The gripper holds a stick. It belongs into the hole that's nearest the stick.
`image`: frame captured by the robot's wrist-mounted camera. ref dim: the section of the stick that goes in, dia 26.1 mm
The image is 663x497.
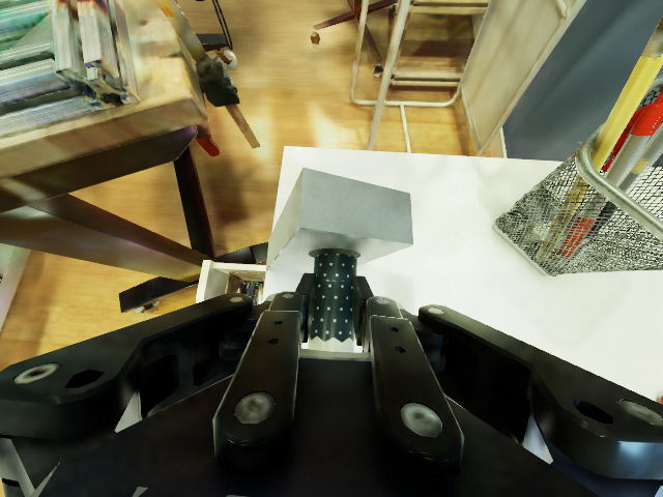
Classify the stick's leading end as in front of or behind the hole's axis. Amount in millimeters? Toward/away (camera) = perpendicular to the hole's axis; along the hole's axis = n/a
Hard to tell from this view: somewhere between 6.0 mm in front and 6.0 mm behind. I'd look again from closer, or from another side.
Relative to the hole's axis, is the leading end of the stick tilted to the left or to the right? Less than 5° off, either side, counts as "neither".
neither
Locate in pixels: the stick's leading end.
[335, 257]
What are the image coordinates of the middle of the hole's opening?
[334, 255]
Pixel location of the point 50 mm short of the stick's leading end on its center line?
[332, 345]
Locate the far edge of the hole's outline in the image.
[334, 260]
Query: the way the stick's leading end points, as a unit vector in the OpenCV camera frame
[0.04, -0.97, 0.24]
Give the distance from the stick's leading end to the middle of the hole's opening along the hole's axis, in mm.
1.3 mm
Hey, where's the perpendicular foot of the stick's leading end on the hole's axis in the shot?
[334, 257]
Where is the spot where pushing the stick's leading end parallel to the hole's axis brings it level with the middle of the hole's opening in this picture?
[336, 255]
